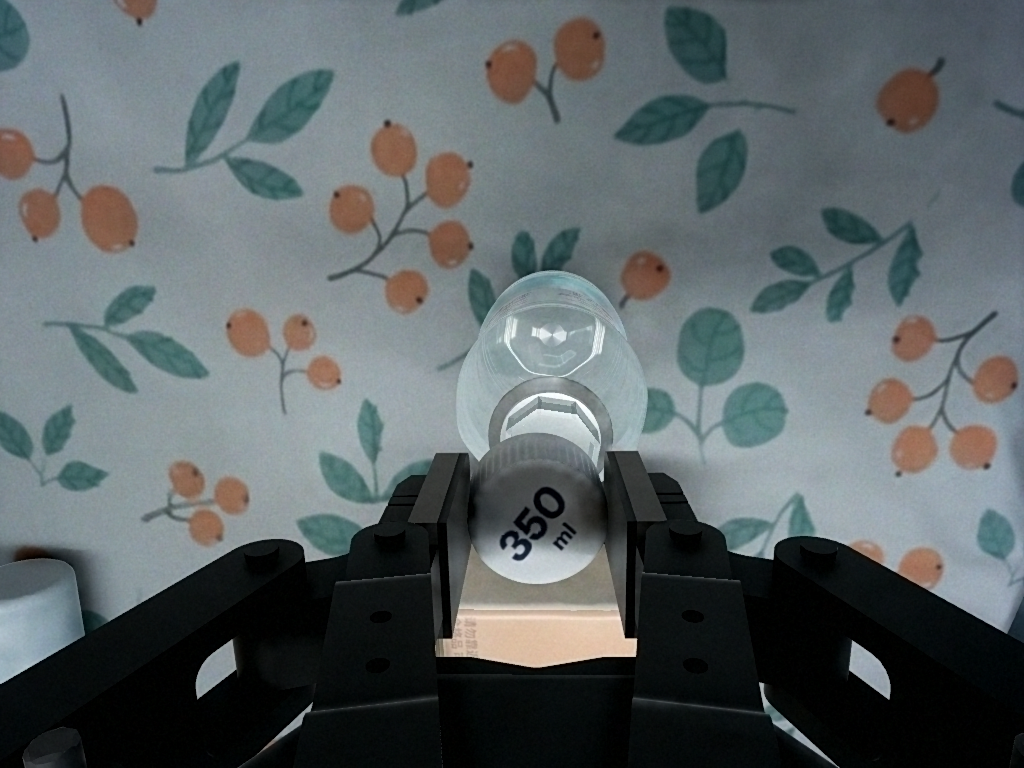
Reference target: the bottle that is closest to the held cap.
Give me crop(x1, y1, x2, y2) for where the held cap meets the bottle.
crop(440, 360, 670, 590)
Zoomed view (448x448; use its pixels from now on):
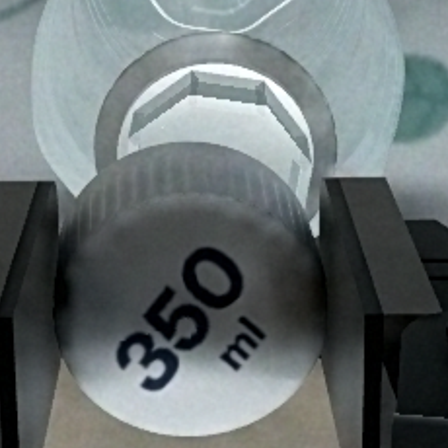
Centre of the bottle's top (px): x=214, y=187
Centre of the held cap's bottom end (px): x=185, y=259
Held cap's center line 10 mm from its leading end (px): x=190, y=302
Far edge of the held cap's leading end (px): x=180, y=371
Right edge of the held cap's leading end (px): x=313, y=260
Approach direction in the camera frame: [0.06, -0.25, 0.97]
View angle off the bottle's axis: 20°
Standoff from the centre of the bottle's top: 13.1 mm
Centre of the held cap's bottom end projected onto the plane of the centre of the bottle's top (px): x=188, y=217
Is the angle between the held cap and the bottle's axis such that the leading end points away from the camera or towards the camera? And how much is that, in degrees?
Towards, 4°
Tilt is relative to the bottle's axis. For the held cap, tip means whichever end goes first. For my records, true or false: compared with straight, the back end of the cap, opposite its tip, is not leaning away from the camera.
False
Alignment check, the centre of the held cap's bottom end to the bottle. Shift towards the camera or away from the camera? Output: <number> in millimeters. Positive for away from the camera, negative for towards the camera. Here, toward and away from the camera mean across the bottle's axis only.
-4.0
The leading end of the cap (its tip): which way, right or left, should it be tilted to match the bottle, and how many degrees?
Right, 5°
